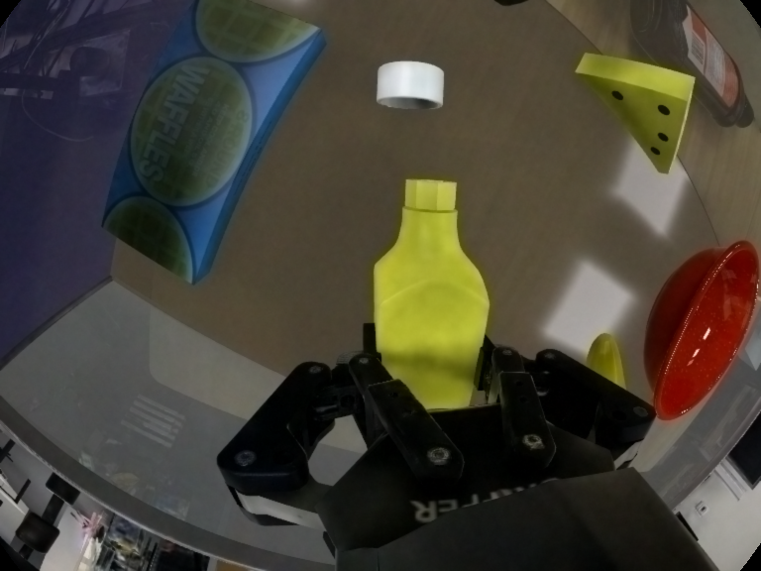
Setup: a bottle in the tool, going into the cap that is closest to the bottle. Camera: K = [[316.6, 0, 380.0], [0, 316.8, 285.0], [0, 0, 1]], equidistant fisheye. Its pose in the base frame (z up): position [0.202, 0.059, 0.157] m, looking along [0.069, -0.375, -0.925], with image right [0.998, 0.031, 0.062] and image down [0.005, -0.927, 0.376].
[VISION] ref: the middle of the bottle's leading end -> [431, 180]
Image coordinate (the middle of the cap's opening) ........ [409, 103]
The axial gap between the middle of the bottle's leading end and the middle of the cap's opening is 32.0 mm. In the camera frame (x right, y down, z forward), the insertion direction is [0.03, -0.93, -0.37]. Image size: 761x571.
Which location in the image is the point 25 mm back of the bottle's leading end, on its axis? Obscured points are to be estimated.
[428, 237]
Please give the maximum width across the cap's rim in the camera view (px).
58 px
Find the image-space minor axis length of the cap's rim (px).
10 px
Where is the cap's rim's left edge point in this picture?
[380, 102]
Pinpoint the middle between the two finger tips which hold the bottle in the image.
[417, 337]
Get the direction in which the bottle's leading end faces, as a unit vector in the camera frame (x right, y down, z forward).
[0.02, -0.93, -0.37]
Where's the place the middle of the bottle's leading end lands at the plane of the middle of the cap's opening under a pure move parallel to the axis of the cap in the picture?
[435, 106]
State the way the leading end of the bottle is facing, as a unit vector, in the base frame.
[-0.01, 1.00, -0.01]
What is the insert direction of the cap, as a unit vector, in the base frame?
[0.00, 1.00, 0.00]
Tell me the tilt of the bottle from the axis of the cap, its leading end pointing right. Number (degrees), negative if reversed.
-1
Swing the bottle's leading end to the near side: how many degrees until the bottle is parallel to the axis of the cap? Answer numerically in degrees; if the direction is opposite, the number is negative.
0
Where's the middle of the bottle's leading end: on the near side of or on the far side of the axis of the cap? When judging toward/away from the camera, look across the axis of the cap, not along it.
far side
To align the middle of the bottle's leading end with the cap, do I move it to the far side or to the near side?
near side
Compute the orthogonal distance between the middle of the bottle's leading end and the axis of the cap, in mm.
11.1 mm
